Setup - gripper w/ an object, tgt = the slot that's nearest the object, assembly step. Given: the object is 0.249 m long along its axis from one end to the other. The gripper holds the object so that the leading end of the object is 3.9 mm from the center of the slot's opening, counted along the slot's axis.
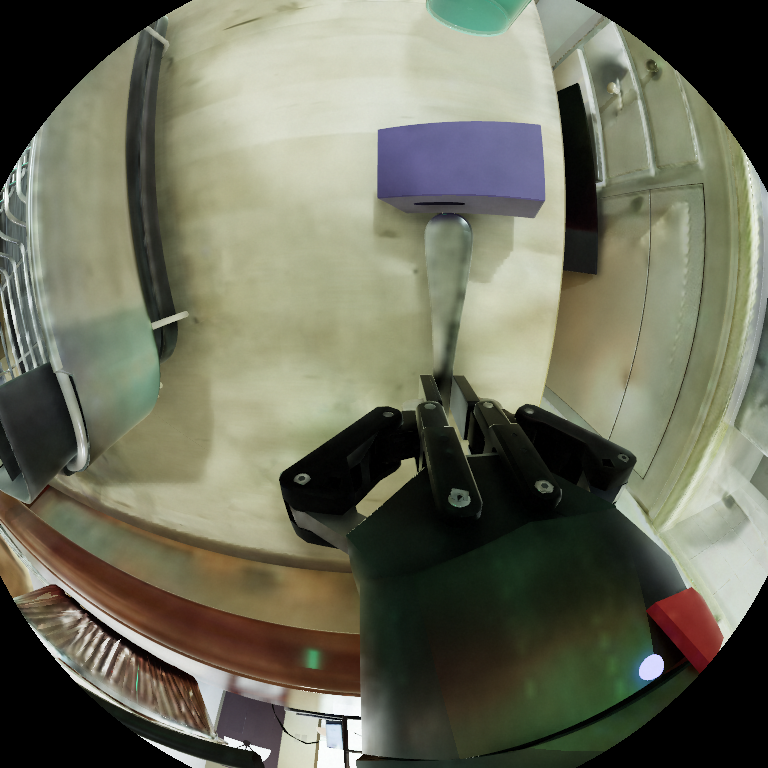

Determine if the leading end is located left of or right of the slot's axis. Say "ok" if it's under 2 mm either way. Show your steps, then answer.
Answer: Leading end at [448, 212], slot at [439, 203]
Gap along the axis ≈ 3.9 mm
Pushed straight in, it lands at [448, 205]
Its miss has a component of 9.9 px right
Scale that way ≈ 2.01 px/mm
Offset = 9.9 / 2.01 = 4.9 mm
Final answer: right
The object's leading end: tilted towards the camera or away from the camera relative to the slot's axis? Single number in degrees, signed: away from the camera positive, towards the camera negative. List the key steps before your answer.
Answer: If it were straight, the object would be seen about 79° from end-on
It's seen about 81° from end-on
Its rear end leans 81 - 79 = 2° away from the camera, so its leading end points towards the camera
Final answer: -2
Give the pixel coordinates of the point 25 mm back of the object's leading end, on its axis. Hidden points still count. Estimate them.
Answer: [448, 260]
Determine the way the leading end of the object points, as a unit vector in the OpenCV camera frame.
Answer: [-0.01, -0.91, -0.41]
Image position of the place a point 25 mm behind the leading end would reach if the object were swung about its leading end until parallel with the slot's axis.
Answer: [448, 260]
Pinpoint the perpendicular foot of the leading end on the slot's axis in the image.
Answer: [438, 210]
